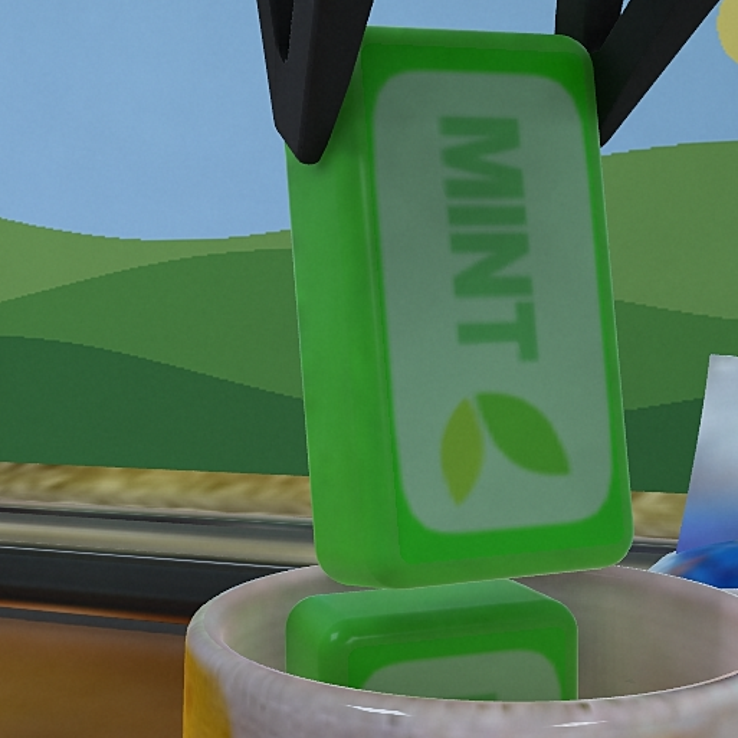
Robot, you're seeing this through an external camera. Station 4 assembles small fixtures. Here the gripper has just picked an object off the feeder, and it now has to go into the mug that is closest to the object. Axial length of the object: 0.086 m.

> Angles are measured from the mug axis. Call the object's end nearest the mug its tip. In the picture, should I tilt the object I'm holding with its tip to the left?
Yes
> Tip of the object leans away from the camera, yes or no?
No
